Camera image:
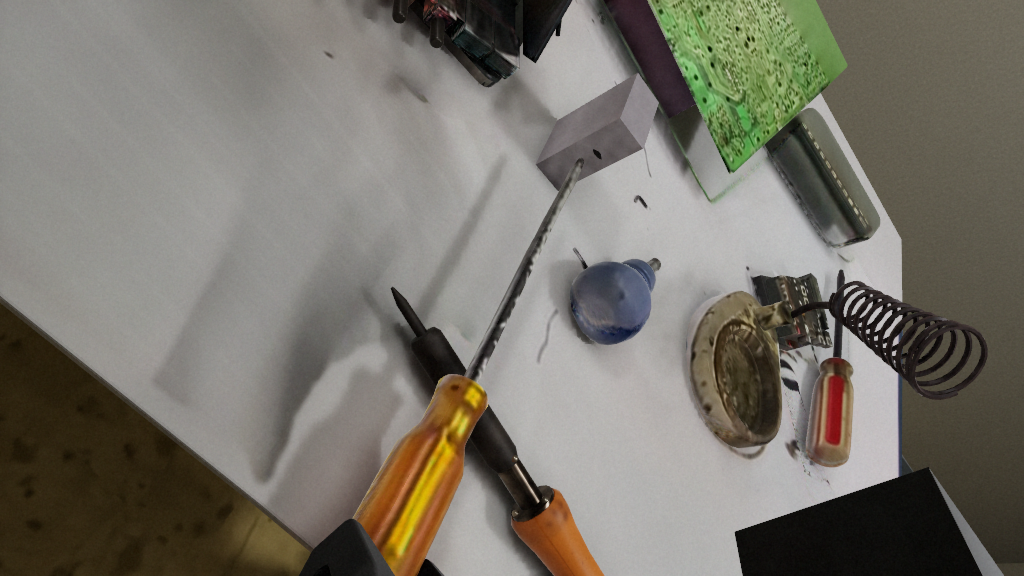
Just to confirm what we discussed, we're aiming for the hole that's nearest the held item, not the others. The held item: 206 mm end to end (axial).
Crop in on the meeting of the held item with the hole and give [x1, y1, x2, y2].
[520, 100, 620, 200]
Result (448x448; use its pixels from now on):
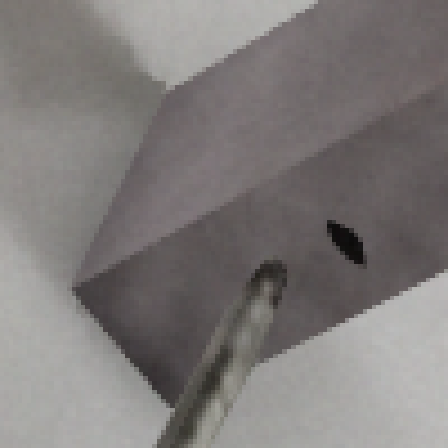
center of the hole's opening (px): (348, 242)
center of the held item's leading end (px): (278, 264)
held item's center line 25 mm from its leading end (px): (197, 421)
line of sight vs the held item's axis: 40°
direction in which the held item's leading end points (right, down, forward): [0.37, -0.70, 0.61]
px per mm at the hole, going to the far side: 8.2
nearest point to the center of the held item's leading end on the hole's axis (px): (322, 306)
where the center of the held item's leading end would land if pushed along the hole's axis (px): (305, 201)
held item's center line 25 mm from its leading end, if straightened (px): (212, 418)

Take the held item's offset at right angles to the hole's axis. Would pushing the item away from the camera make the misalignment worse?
No

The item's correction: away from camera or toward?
Away from the camera.

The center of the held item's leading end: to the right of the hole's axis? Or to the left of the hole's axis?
left

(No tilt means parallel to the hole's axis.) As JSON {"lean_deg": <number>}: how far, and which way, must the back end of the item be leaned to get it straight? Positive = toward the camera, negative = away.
{"lean_deg": 2}
